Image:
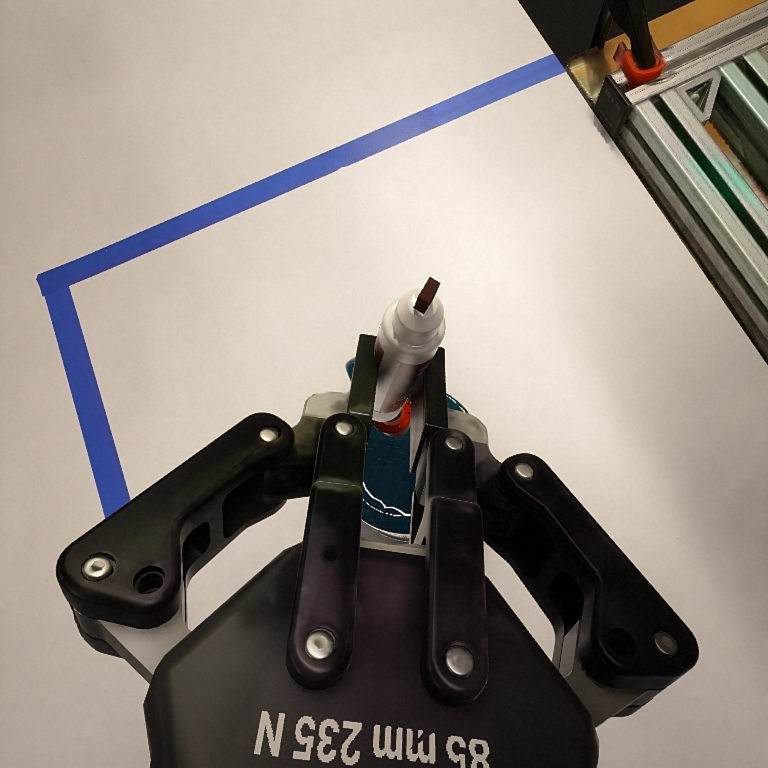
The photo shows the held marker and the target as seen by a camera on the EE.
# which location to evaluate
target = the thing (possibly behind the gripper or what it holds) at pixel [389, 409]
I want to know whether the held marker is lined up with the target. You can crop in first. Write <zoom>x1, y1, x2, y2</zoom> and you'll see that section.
<zoom>330, 330, 430, 430</zoom>
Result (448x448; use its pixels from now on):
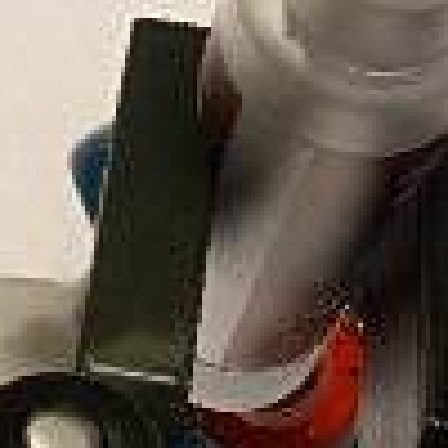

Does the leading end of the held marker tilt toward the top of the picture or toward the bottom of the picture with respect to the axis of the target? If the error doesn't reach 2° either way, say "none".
none

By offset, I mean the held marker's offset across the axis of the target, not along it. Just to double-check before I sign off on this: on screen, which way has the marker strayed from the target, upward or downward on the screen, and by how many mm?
Upward, 3 mm

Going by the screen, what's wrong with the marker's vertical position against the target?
It's high

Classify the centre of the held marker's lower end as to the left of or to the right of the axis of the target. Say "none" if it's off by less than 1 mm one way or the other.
left

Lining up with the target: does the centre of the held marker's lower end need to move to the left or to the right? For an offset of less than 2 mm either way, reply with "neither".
right

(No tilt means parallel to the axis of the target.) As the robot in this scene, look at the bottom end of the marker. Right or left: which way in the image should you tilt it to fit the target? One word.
right

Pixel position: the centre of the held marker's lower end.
(230, 316)

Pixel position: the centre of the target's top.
(267, 354)

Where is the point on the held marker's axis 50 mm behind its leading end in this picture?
(295, 164)

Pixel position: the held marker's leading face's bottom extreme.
(230, 412)

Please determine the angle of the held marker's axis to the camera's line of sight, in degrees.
14.3°

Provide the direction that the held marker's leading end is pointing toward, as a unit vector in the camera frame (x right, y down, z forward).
[-0.10, 0.25, 0.96]

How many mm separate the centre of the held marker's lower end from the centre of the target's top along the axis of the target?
Hard to tell when looking along the axis: roughly 0 to 6 mm. A look from the side would help.

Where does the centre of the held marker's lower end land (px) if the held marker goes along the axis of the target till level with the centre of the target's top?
(232, 321)

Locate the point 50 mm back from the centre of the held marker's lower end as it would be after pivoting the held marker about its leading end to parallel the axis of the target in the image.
(160, 157)

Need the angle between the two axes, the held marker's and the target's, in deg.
11.6°
